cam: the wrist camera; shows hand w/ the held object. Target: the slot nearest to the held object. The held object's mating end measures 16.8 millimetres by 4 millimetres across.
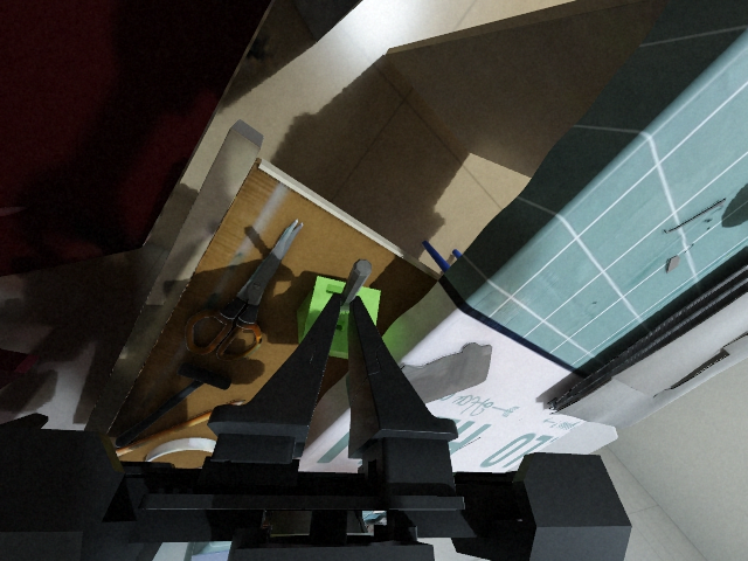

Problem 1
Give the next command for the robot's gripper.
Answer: Tilt the held object's back end 3 degrees right and 4 degrees up in the image, pivoting on its leading end. Roll it 10 degrees clockwise, as seen from its back end. Then push it straight in.

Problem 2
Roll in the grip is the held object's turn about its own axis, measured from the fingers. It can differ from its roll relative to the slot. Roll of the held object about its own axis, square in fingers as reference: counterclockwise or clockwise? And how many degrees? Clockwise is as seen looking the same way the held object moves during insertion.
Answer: counterclockwise, 6 degrees

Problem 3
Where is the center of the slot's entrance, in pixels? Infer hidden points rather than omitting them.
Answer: [332, 323]

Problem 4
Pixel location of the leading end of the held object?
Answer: [339, 311]

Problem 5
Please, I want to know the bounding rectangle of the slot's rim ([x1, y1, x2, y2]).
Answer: [317, 316, 345, 331]

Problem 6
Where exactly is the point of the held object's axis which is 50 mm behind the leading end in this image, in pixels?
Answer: [349, 292]

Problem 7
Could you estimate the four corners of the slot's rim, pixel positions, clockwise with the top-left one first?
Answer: [320, 316], [345, 321], [344, 331], [317, 326]

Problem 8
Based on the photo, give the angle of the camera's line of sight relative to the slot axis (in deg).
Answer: 14 degrees

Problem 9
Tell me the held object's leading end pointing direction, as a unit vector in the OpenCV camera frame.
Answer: [-0.22, 0.29, 0.93]

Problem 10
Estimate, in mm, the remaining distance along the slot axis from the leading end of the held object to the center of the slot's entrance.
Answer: Unclear when looking along the axis: roughly 25 to 47 mm. A side view would help.

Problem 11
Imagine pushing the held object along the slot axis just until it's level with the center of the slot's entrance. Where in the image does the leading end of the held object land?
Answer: [332, 323]

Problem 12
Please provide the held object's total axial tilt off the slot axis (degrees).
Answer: 5 degrees
